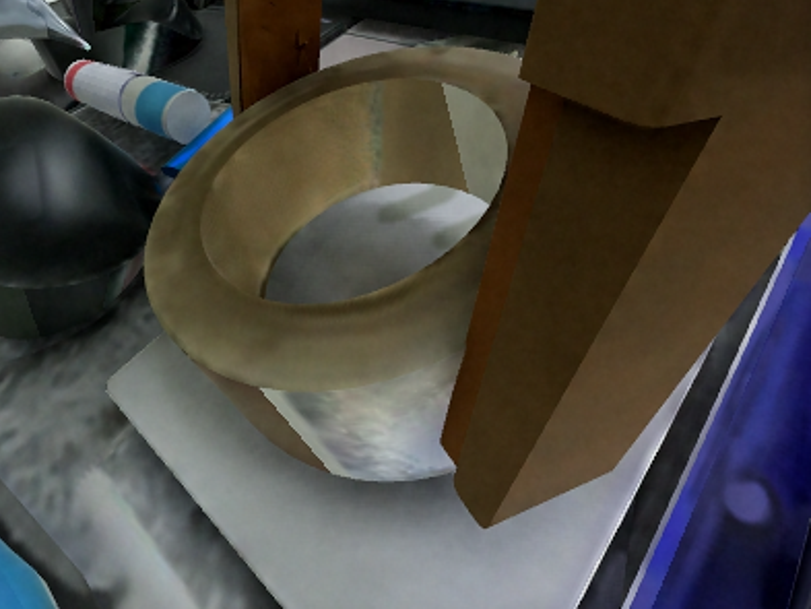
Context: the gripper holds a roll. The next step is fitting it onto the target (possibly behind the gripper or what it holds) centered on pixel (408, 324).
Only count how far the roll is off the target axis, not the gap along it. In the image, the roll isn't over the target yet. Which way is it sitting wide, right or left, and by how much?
Left, 2.6 mm
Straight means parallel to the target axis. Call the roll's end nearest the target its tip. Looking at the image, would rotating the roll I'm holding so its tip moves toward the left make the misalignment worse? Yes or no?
No
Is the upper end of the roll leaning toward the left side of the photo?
Yes
